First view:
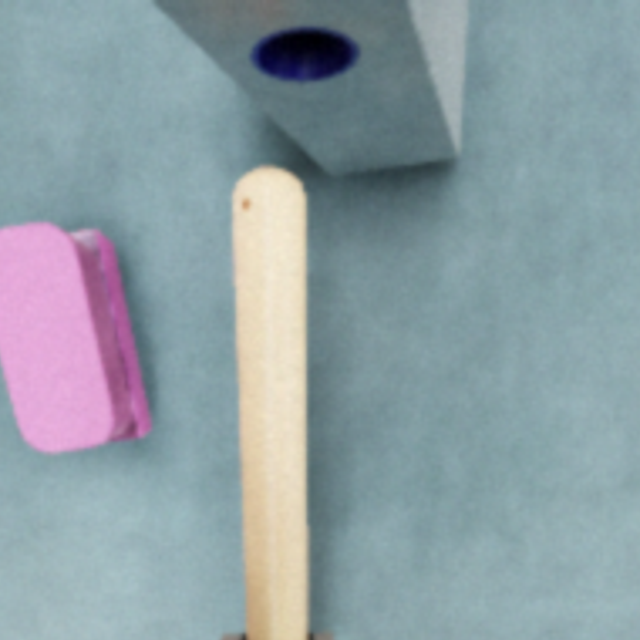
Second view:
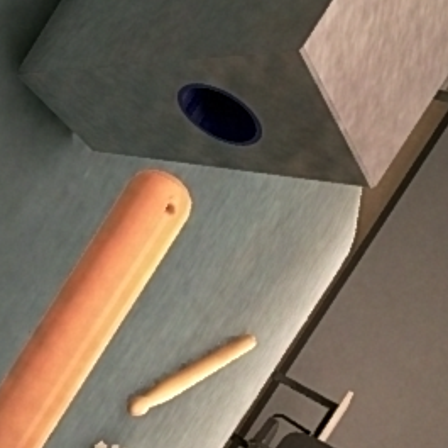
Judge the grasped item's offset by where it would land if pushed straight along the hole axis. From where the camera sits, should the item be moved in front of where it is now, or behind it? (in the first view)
behind

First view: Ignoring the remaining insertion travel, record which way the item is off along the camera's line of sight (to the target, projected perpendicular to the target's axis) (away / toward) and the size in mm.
Toward, 3 mm

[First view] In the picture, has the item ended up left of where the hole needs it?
Yes

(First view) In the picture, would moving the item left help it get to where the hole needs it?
No
